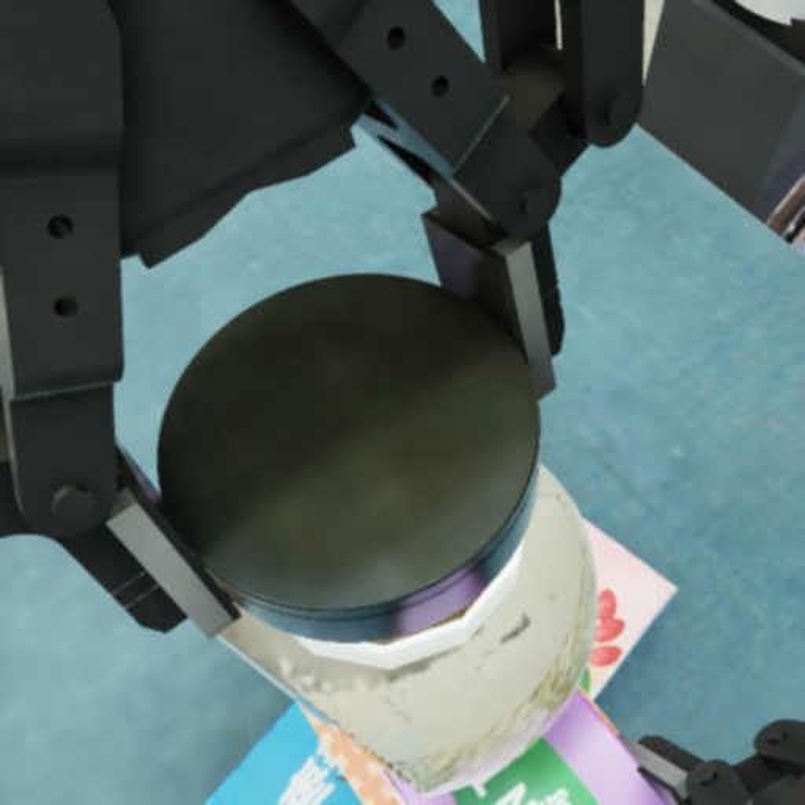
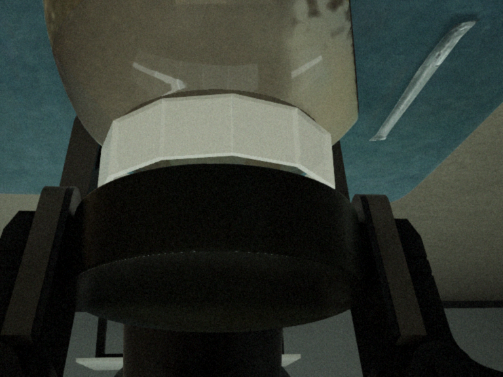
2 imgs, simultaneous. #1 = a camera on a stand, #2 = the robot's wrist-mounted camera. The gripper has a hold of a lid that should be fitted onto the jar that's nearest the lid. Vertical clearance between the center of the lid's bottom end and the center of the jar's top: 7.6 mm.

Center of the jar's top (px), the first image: (376, 497)
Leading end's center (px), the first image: (360, 467)
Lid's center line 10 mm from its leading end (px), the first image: (351, 441)
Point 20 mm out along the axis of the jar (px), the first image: (366, 451)
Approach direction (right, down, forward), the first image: [0.06, 0.48, 0.87]
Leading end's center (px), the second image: (218, 230)
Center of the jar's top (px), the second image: (218, 205)
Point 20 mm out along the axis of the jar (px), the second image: (218, 285)
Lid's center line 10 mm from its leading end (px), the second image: (217, 271)
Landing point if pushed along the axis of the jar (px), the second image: (218, 200)
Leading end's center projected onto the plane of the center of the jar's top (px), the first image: (364, 483)
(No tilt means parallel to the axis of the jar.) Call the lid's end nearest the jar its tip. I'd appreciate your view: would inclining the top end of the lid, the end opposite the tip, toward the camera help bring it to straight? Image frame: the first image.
Yes
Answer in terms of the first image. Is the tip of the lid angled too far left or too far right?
Too far right
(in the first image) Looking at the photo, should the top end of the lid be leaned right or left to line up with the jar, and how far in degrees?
Right, 3°
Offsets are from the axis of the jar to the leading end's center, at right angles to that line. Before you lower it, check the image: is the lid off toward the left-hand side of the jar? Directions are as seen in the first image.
Yes
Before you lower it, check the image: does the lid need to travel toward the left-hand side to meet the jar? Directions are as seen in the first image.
No
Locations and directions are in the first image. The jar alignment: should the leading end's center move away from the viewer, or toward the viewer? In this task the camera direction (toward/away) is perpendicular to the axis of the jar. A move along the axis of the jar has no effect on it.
Toward
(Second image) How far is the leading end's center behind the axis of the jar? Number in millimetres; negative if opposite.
-4
